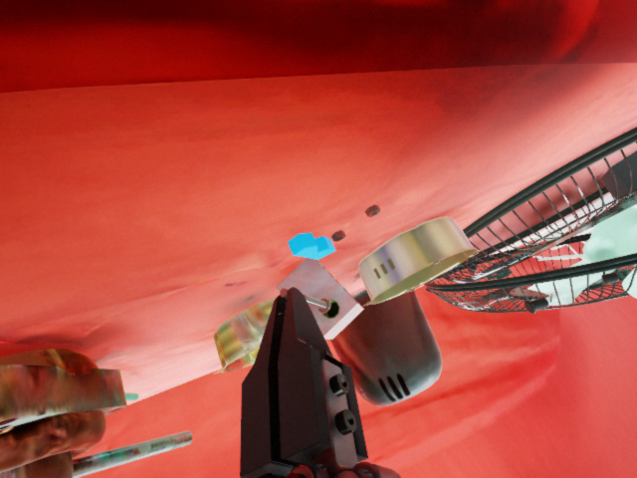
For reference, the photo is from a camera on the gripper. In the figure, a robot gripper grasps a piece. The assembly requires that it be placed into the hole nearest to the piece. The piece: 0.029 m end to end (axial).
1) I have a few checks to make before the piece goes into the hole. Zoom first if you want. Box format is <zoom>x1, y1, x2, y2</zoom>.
<zoom>280, 250, 380, 350</zoom>
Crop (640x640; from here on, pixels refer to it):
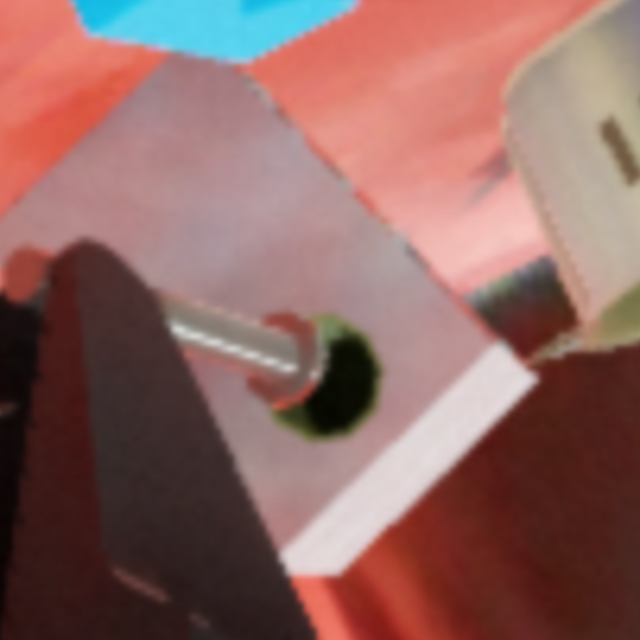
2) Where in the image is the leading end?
x=300, y=363
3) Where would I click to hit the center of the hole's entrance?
x=321, y=377
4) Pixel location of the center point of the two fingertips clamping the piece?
x=81, y=257
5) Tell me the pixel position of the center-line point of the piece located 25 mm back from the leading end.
x=63, y=287
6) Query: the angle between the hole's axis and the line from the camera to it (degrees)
11 degrees
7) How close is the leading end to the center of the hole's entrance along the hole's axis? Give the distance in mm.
Unclear when looking along the axis: roughly 16 to 36 mm. A side view would help.
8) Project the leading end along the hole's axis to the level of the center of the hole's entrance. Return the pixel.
x=356, y=389
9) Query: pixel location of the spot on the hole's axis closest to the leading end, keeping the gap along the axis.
x=259, y=350
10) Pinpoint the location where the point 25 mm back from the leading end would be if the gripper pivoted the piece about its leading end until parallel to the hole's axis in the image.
x=218, y=326
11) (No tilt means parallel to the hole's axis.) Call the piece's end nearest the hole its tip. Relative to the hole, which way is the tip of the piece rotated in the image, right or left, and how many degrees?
Right, 24 degrees
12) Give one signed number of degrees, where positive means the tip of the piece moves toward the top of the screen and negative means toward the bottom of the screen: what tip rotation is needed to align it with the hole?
6
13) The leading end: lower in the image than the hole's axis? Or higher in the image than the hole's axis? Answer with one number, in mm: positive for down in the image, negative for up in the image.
1.0
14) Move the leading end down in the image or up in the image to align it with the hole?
up
